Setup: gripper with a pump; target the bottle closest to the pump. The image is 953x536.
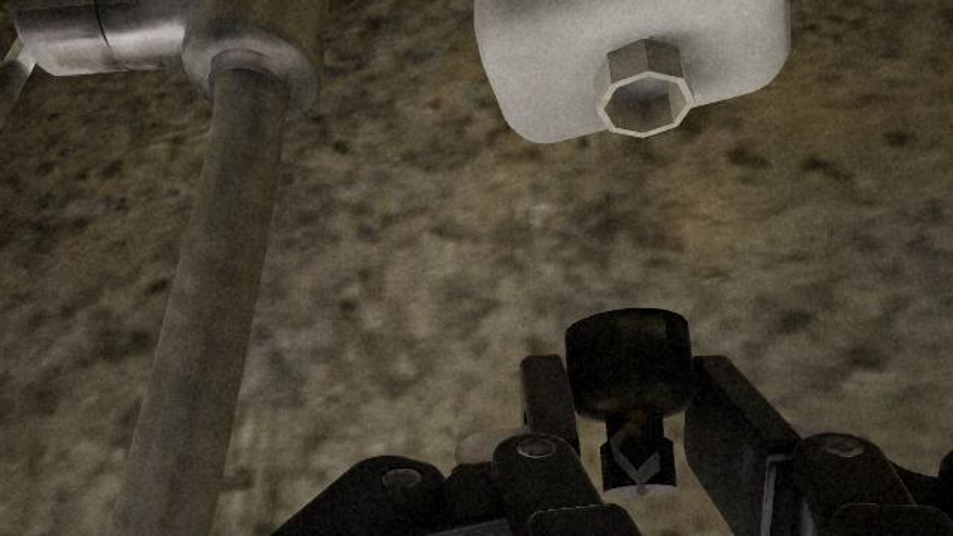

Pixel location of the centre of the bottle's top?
[645, 105]
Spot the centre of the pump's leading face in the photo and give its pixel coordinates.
[625, 329]
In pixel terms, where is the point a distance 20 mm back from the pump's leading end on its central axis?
[635, 434]
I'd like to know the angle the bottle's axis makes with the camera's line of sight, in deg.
48
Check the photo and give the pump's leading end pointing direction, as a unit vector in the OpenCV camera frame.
[-0.02, -0.93, 0.36]
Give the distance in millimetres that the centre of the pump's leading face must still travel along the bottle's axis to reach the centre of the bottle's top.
45 mm
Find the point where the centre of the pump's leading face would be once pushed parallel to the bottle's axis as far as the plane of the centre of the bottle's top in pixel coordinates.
[606, 145]
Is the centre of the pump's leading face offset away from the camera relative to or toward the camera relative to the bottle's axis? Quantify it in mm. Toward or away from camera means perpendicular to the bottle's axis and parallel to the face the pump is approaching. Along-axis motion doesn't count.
11 mm away
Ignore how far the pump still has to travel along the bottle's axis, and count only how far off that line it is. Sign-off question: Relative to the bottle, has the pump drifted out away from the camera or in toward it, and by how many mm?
Out away from the camera, 11 mm
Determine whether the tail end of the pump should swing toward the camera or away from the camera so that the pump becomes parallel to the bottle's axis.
Toward
